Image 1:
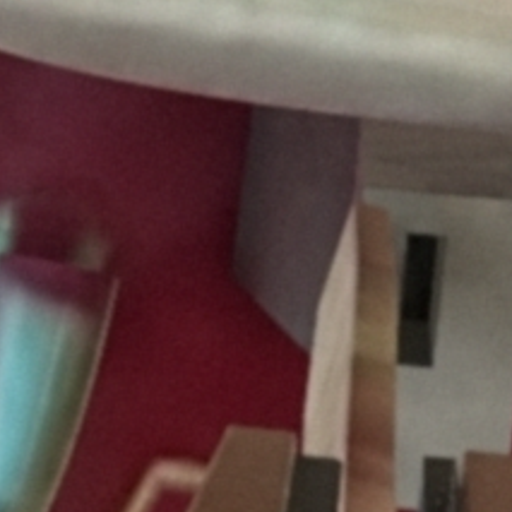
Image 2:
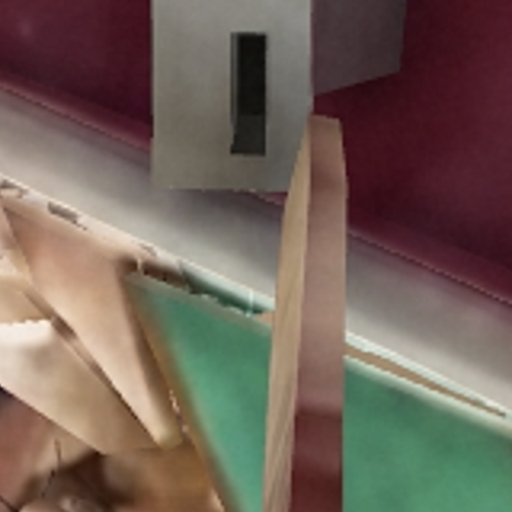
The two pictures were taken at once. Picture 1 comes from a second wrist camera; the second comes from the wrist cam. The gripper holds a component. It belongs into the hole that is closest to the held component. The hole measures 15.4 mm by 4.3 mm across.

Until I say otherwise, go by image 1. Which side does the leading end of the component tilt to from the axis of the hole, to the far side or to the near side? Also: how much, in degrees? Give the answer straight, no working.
1° to the far side

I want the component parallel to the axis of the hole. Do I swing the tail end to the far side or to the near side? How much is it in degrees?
1° to the far side

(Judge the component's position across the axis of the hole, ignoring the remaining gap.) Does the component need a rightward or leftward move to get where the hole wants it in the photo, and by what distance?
Rightward, 7.0 mm

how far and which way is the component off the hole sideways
7.0 mm left

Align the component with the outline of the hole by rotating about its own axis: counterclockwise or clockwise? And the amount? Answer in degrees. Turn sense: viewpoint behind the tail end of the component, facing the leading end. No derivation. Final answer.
13° counterclockwise

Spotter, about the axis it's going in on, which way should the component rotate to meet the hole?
Counterclockwise

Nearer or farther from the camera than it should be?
nearer

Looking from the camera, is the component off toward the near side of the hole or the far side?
Near side
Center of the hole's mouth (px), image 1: [420, 300]
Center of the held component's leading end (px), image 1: [353, 258]
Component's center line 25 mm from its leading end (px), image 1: [351, 333]
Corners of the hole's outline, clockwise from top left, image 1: [407, 232], [447, 235], [433, 368], [393, 364]
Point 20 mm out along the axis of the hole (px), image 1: [425, 364]
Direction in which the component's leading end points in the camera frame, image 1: [0.15, -0.26, 0.95]
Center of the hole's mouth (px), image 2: [248, 94]
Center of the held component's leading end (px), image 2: [311, 164]
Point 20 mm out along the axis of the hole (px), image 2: [238, 151]
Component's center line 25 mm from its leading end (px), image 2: [308, 253]
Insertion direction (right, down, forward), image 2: [0.04, -0.26, 0.97]
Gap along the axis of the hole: 6.7 mm
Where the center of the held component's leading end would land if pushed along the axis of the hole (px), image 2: [312, 145]
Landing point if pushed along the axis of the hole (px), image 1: [353, 240]
